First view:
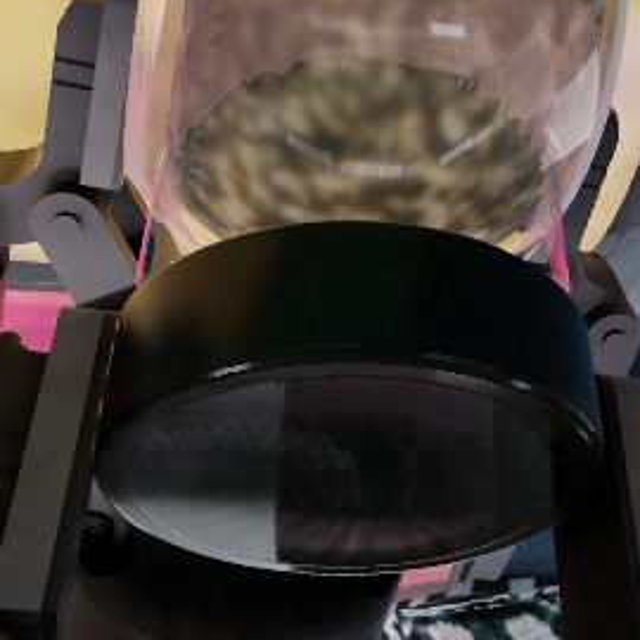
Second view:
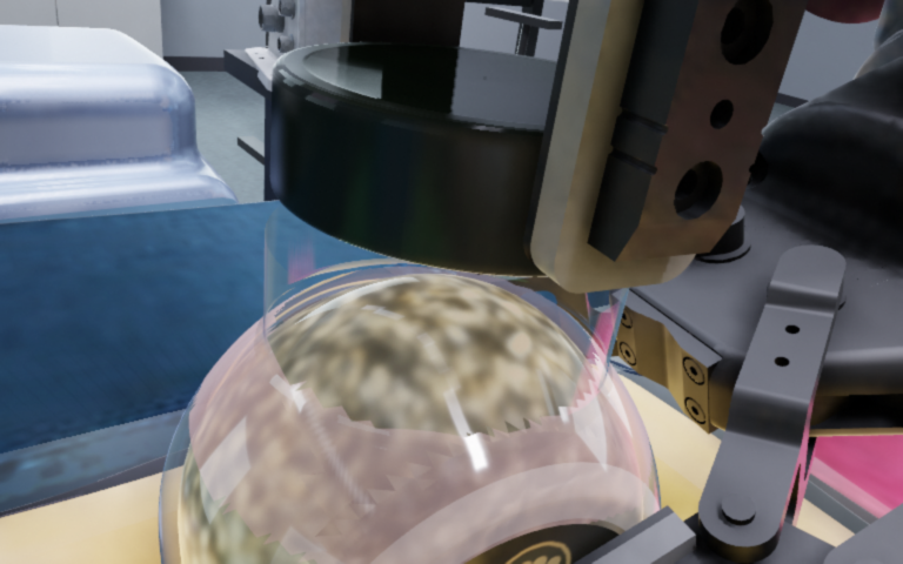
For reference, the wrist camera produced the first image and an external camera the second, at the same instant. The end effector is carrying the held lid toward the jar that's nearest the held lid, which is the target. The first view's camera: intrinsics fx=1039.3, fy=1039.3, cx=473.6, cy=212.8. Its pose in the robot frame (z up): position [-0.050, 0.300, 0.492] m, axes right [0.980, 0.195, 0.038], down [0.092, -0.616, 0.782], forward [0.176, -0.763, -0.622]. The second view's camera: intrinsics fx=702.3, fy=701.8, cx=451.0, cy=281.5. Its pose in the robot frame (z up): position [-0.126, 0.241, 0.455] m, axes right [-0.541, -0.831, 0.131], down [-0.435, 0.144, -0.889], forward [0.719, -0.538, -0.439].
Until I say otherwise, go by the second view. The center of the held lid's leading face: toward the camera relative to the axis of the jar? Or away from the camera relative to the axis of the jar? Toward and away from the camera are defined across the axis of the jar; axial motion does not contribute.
away
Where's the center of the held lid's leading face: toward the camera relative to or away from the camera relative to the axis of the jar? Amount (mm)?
away, 2.4 mm
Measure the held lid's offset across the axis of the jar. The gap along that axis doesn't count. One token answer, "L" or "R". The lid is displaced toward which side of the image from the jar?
R
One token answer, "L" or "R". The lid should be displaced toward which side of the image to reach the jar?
L
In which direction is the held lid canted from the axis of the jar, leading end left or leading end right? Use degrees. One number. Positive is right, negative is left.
1
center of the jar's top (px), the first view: (359, 244)
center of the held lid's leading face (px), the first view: (356, 363)
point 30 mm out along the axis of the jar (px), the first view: (352, 430)
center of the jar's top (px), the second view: (445, 293)
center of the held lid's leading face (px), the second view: (473, 191)
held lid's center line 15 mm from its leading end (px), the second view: (486, 99)
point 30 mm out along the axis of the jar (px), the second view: (469, 121)
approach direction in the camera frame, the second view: [-0.13, 0.89, 0.44]
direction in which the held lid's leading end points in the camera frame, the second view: [-0.12, 0.89, 0.44]
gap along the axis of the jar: 18.2 mm
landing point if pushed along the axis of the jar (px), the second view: (458, 288)
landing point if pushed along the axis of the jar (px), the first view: (360, 257)
